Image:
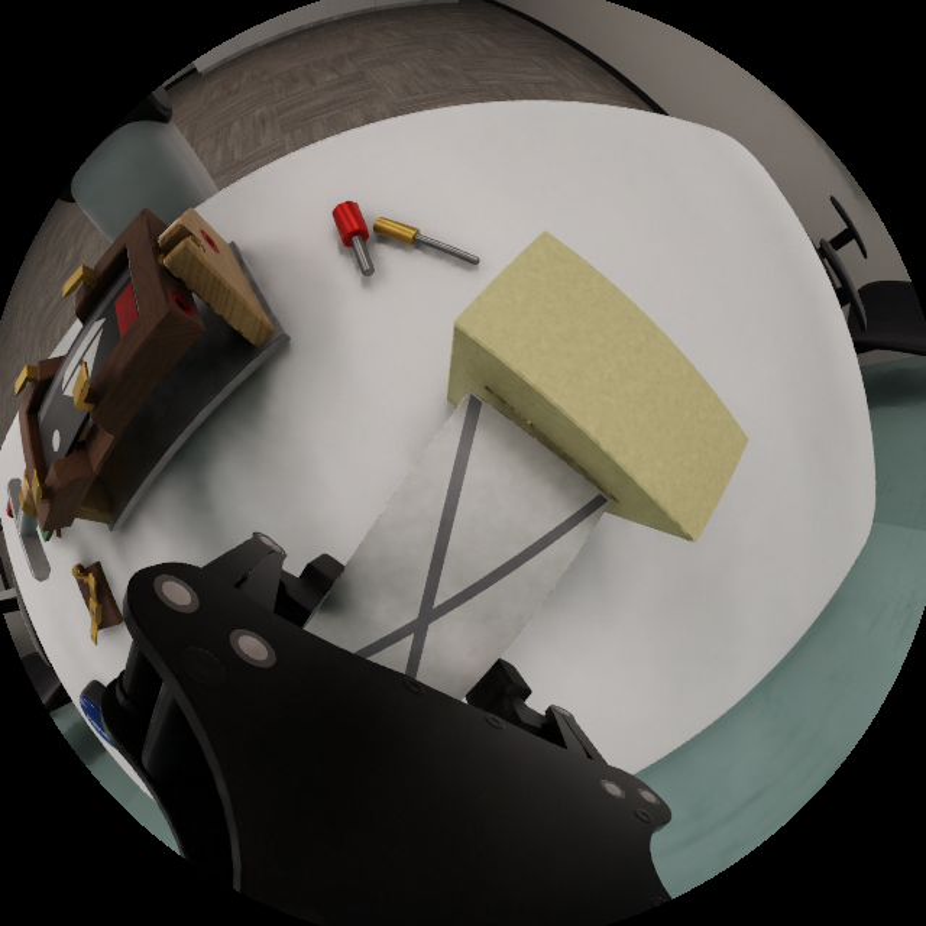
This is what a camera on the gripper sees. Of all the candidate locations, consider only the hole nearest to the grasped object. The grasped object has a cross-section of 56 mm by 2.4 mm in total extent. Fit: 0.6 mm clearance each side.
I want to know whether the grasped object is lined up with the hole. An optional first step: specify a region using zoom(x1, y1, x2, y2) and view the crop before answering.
zoom(260, 180, 780, 700)
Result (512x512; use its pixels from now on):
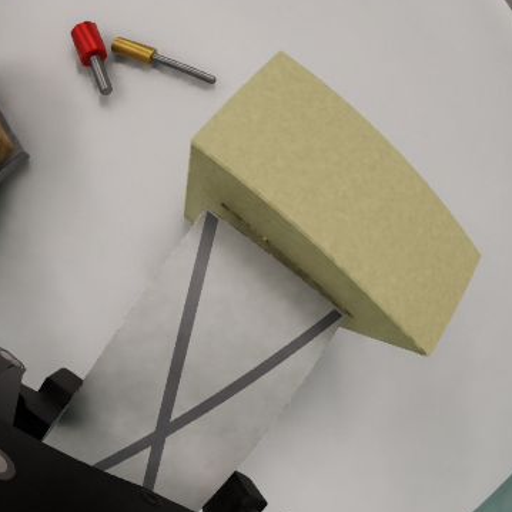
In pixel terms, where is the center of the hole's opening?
x=294, y=264
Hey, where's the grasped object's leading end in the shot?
x=281, y=263
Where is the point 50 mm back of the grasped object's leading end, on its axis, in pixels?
x=185, y=400
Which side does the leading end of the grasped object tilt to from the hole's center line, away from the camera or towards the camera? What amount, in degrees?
away, 3°
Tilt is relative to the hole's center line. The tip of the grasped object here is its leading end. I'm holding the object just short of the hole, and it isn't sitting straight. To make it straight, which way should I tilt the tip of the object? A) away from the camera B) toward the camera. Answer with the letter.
B
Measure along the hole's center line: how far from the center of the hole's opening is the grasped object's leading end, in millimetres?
2.2 mm
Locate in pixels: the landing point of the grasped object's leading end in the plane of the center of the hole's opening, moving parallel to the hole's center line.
x=285, y=257
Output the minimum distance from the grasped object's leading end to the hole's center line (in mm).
3.3 mm
